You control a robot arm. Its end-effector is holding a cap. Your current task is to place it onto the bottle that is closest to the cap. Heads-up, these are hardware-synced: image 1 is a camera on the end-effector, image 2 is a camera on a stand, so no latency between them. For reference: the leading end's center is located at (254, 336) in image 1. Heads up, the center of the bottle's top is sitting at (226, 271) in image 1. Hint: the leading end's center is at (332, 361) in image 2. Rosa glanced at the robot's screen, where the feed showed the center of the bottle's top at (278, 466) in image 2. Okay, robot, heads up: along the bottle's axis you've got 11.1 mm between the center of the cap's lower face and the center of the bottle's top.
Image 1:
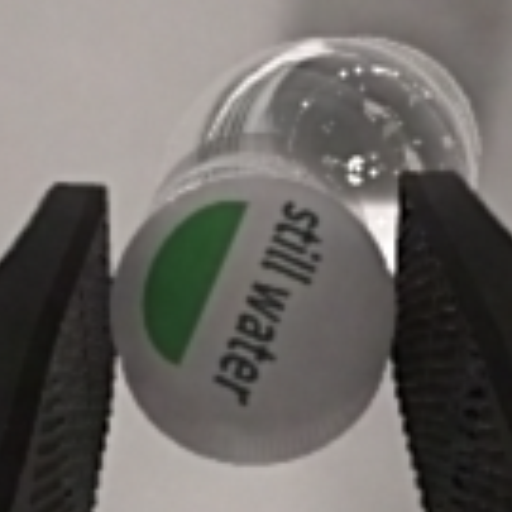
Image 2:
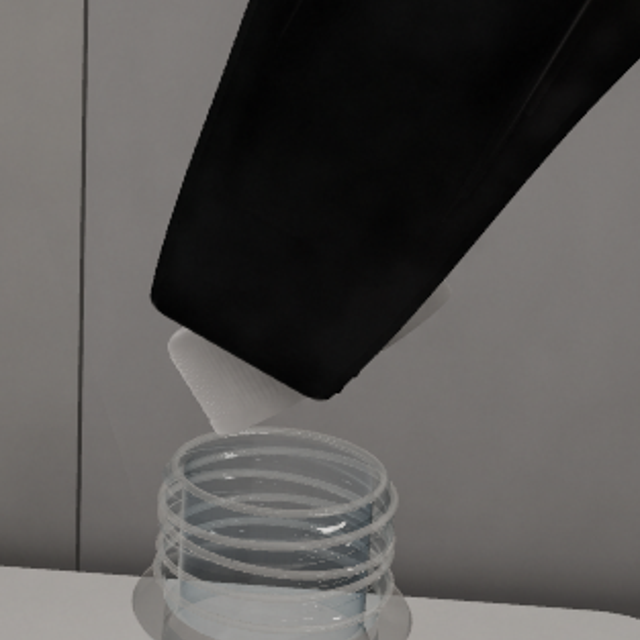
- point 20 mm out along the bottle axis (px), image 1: (184, 306)
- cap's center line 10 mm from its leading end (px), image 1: (252, 303)
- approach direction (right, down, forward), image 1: [0.23, 0.03, 0.97]
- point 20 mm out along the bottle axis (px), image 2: (288, 298)
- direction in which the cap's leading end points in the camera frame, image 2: [0.53, 0.85, -0.02]
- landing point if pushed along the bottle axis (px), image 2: (326, 450)
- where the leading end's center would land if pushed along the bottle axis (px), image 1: (272, 314)
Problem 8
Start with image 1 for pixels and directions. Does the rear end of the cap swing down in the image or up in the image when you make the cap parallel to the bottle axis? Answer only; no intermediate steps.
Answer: down
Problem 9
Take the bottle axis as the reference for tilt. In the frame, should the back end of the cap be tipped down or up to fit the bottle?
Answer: down
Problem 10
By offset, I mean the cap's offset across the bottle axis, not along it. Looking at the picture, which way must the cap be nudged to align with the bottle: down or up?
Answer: Up
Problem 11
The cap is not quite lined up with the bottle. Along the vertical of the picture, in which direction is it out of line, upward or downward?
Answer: Downward
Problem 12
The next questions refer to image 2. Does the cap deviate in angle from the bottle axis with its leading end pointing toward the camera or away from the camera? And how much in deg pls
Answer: toward, 11°
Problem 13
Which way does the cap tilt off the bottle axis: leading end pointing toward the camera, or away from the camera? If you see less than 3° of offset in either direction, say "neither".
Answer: toward
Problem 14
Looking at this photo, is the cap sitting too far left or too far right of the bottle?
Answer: It's sitting too far right.
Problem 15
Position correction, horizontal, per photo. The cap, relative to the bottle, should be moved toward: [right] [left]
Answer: Left
